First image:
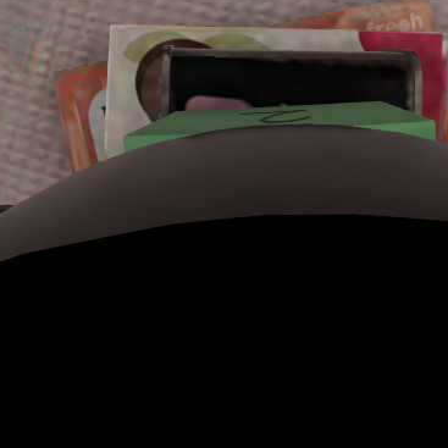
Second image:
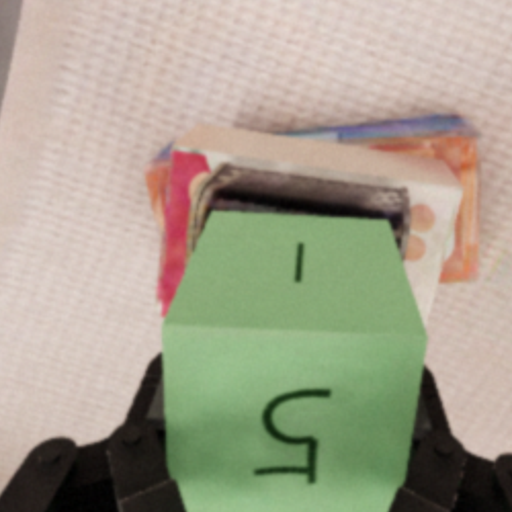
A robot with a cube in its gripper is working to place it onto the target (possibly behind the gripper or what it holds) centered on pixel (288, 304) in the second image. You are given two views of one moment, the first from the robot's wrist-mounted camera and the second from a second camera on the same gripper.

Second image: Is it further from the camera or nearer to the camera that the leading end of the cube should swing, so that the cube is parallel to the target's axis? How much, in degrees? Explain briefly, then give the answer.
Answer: If it were straight, the cube would be seen about 33° from end-on
It's seen about 34° from end-on
Its back end leans 34 - 33 = 1° further from the camera, so its leading end points nearer to the camera
=> Further, 1°
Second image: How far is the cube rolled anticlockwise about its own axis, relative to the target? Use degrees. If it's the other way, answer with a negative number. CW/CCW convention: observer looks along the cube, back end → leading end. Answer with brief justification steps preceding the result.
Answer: Across its leading end, its midline runs from (211, 286) to (379, 295)
Matched to the target, that would run from (211, 282) to (379, 299)
So it's rolled about 4° anticlockwise
=> 4
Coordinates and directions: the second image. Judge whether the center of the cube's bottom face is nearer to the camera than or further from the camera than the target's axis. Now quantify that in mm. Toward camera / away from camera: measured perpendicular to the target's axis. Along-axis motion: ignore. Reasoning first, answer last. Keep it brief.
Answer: The second image: leading end at (296, 291), target at (288, 304)
The first image: leading end at (283, 208), target at (291, 181)
Let g be the gap along the axis, d the offset away from the second image's camera, and s the offset to the right in the second image
s ≈ 2.5 mm
In the second image it looks -5.7 mm out along the axis: 0.56 g + 0.83 d - 0.01 s = -5.7
In the first image it looks 7.8 mm out along the axis: 0.23 g - 0.9 d - 0.37 s = 7.8
Solving: g = 3.1 mm, d = -8.9 mm
=> Nearer, 8.9 mm
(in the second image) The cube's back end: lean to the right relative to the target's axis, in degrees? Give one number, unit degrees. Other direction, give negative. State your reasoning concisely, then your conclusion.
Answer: Leading end at (296, 291)
50 mm back along its center line: (291, 382)
If it were straight, that would be at (283, 379)
The difference has a component of 9.0 px to the right
At about 3.17 px/mm, that's 9.0 / 3.17 = 2.8 mm
Its back end leans asin(2.8 / 50) = 3° that way, so its leading end points to the left
=> 3
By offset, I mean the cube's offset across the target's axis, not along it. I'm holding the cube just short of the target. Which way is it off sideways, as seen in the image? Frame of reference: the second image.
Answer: Right.
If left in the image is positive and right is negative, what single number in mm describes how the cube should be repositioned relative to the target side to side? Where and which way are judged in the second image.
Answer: +2.5 mm
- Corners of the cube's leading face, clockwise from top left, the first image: (174, 111), (382, 100), (386, 296), (188, 305)
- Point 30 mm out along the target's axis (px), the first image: (299, 202)
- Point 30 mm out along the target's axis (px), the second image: (280, 352)
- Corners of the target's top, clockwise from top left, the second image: (188, 205), (410, 236), (377, 393), (178, 365)
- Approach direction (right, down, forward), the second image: [0.04, -0.29, 0.96]
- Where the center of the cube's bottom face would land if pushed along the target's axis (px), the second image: (296, 287)
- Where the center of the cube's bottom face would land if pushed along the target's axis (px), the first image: (282, 206)
